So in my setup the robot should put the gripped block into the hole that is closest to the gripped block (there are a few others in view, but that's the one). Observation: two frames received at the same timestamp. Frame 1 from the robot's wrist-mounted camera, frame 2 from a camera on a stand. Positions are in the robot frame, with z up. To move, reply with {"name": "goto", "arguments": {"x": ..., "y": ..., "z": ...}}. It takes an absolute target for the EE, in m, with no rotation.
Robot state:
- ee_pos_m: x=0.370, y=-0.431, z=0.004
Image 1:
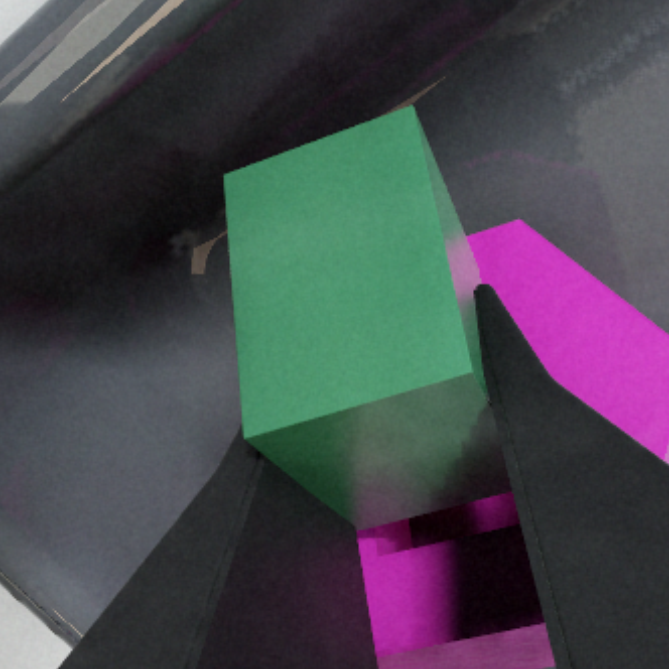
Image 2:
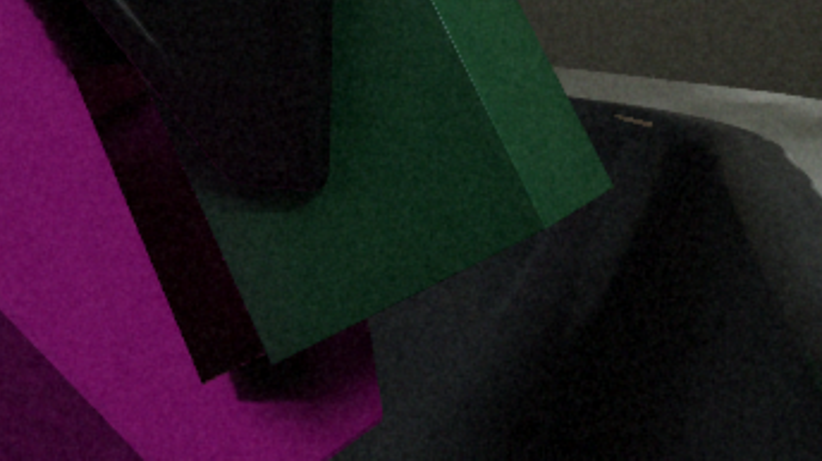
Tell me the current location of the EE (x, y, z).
x=0.370, y=-0.431, z=0.004
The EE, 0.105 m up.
{"name": "goto", "arguments": {"x": 0.370, "y": -0.431, "z": 0.109}}
